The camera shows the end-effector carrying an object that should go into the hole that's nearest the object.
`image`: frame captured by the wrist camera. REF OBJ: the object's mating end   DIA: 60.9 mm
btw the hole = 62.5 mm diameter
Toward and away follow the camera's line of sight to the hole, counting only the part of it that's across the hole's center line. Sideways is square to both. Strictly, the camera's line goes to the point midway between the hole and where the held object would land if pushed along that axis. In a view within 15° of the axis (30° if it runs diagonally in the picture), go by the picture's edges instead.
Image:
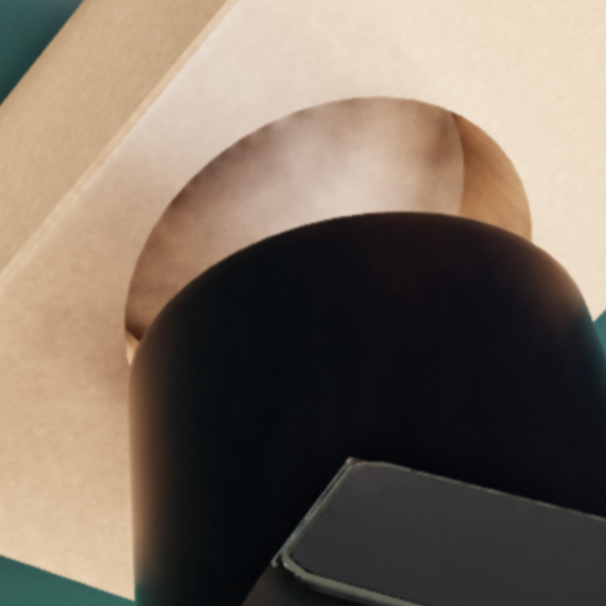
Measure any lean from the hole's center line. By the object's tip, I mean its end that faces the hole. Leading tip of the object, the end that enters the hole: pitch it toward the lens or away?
Away

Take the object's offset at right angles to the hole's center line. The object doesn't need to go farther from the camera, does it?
Yes, it does.

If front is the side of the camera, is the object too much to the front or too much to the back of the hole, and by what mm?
Too much to the front, 1.6 mm.

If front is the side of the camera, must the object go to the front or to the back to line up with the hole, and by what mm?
To the back, 1.6 mm.

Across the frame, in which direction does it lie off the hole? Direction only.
left

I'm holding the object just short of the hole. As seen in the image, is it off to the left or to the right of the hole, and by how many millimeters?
To the left, 3.3 mm

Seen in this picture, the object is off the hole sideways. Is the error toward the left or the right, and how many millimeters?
Toward the left, 3.3 mm

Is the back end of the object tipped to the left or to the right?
left

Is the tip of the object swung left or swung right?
It's swung right.

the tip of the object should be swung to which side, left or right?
left
